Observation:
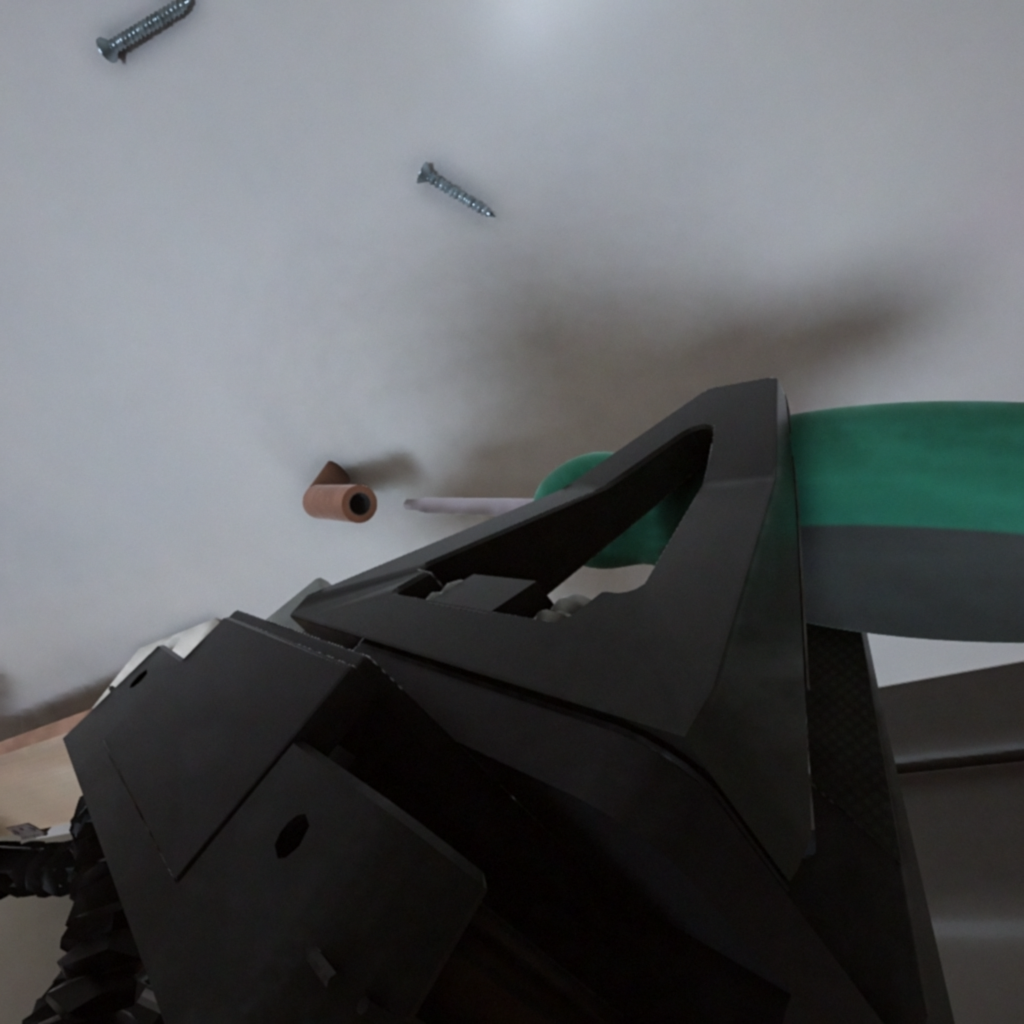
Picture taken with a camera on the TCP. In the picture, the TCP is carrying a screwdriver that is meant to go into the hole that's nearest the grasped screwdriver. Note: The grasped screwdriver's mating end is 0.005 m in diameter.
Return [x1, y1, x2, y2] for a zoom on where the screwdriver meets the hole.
[330, 420, 470, 560]
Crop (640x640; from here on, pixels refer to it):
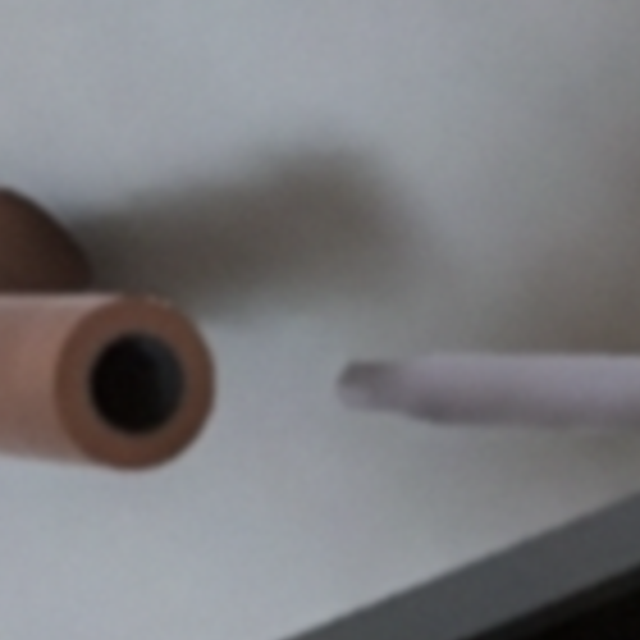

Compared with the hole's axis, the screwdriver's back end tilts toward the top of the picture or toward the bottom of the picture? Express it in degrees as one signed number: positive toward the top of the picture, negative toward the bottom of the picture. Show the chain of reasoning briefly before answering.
Leading end at (340, 386)
30 mm back along its center line: (563, 391)
If it were straight, that would be at (560, 398)
The difference has a component of 6.6 px toward the top of the picture
At about 15.19 px/mm, that's 6.6 / 15.19 = 0.4 mm
Its back end leans asin(0.4 / 30) = 1° that way, so its leading end points toward the bottom of the picture
So: 1

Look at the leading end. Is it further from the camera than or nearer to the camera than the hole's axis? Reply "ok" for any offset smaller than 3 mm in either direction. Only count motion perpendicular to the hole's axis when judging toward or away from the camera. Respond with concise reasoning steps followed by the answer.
Leading end at (340, 386), hole at (136, 384)
Gap along the axis ≈ 27.0 mm
Pushed straight in, it lands at (180, 378)
Its miss has a component of 42.9 px further from the camera
Scale that way ≈ 11.48 px/mm
Offset = 42.9 / 11.48 = 3.7 mm
So: Further

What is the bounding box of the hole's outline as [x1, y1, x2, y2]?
[89, 334, 182, 434]

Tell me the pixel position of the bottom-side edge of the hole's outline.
(134, 434)

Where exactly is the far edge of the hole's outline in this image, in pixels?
(183, 386)

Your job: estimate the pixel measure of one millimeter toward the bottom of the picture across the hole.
12.4

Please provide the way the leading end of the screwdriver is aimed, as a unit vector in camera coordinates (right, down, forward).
[-0.63, -0.02, 0.78]
